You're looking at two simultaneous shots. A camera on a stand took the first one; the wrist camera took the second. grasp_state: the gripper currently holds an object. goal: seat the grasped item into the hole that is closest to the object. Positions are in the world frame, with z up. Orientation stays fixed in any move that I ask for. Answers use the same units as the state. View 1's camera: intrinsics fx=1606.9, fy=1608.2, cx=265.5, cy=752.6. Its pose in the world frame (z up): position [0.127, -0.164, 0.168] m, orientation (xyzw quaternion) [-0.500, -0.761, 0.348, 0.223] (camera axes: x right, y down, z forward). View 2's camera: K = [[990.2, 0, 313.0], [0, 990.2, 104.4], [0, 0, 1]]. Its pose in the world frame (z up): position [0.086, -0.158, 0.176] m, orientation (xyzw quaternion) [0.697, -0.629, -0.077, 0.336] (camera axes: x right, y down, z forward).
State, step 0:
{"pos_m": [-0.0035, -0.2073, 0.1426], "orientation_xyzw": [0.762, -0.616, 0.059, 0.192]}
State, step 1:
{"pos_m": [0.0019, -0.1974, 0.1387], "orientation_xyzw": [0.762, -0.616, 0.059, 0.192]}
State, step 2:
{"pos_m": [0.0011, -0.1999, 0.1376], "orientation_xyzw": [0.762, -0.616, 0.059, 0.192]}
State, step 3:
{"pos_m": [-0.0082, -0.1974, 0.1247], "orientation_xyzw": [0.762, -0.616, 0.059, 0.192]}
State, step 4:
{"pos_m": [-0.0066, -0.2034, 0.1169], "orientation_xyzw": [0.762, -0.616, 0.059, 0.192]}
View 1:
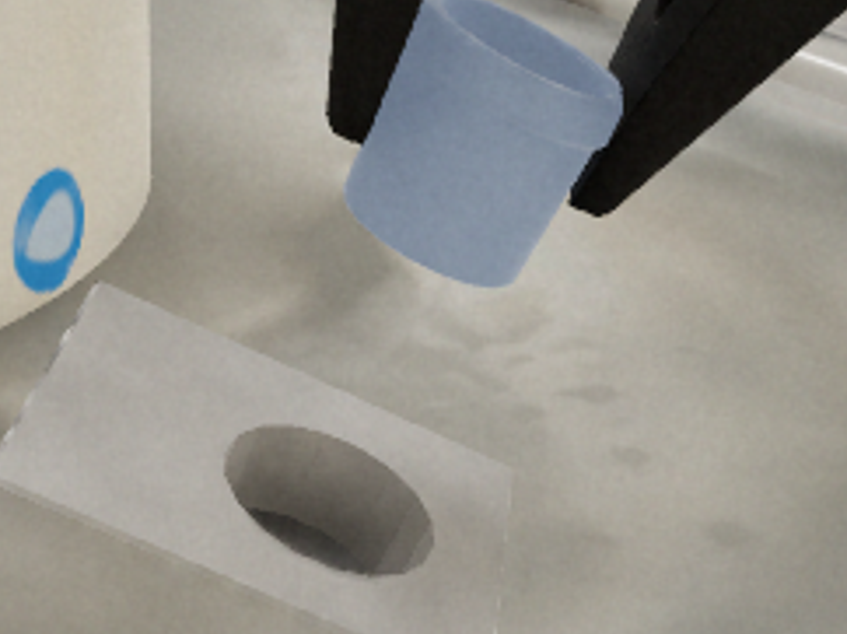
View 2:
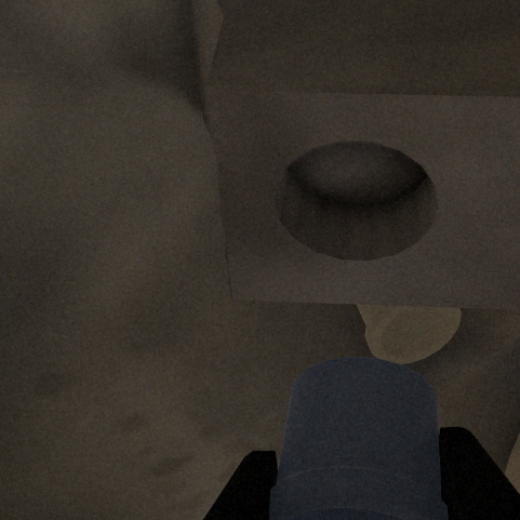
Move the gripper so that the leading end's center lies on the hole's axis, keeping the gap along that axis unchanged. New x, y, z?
[0.0020, -0.1996, 0.1163]

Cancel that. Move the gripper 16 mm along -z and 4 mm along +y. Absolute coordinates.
[-0.0066, -0.1994, 0.1009]
